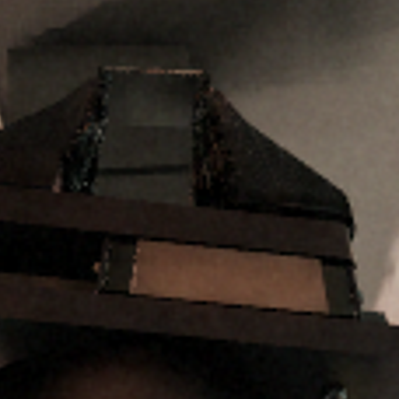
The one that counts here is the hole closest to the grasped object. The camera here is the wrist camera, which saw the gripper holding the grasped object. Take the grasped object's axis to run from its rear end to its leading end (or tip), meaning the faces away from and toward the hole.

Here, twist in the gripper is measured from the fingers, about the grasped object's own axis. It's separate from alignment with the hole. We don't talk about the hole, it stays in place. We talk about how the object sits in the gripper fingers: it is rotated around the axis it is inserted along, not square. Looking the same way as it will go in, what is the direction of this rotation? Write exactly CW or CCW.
CCW
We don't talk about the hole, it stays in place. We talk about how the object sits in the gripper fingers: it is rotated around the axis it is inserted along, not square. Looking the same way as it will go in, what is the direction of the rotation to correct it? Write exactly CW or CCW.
CW
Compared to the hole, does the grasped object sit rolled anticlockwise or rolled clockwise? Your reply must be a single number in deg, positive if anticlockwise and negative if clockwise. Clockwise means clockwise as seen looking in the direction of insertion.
-5
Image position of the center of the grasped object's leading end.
(149, 125)
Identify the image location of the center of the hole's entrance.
(145, 170)
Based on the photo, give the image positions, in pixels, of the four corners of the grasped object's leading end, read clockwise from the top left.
(97, 121), (200, 124), (201, 128), (97, 125)
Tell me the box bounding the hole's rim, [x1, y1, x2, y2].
[91, 164, 197, 177]
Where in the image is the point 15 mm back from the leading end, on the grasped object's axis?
(154, 84)
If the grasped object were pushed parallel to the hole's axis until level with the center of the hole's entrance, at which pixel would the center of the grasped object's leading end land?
(143, 171)
